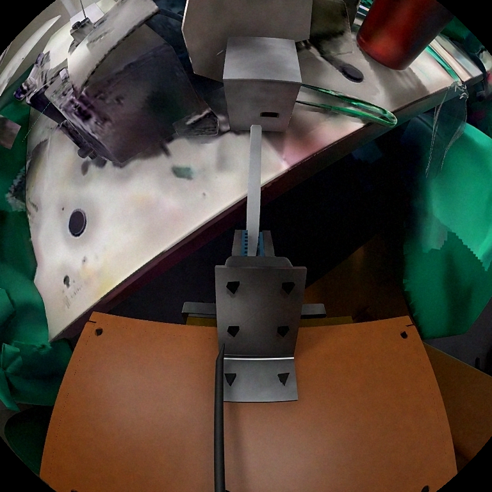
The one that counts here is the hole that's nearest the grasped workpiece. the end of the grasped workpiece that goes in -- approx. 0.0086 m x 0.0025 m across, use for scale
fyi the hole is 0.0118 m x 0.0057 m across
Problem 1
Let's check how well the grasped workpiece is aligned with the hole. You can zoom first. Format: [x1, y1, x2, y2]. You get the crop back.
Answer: [200, 70, 300, 170]
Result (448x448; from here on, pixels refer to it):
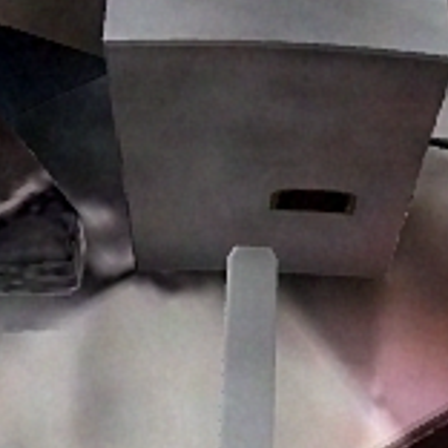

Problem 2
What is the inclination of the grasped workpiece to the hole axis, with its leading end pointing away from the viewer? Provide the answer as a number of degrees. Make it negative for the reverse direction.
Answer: -16.4

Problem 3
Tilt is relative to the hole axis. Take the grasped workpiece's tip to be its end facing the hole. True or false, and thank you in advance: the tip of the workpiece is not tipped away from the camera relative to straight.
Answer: True

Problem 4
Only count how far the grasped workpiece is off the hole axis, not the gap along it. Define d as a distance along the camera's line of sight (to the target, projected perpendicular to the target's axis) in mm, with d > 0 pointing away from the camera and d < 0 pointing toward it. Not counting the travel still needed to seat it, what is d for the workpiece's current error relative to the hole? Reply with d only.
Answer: 2

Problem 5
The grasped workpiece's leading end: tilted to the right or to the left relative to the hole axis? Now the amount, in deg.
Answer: right, 1.3°

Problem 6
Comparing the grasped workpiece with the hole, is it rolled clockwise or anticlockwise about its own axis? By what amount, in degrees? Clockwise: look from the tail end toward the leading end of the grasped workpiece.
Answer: clockwise, 0.7°

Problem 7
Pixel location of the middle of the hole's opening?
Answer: [313, 201]

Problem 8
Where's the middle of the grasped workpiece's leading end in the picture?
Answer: [252, 248]

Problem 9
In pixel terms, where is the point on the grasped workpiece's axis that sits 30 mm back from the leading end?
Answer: [248, 422]

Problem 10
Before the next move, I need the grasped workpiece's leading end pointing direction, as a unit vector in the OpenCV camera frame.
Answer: [0.02, -0.96, -0.27]

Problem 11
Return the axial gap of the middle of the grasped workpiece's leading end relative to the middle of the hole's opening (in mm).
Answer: 9 mm

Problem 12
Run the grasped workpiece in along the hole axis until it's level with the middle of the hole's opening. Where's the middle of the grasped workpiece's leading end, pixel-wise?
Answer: [252, 206]

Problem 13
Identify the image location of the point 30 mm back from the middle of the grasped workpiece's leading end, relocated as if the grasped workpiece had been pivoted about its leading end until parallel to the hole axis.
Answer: [251, 409]

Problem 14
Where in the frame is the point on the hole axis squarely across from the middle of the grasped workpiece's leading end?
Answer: [314, 242]
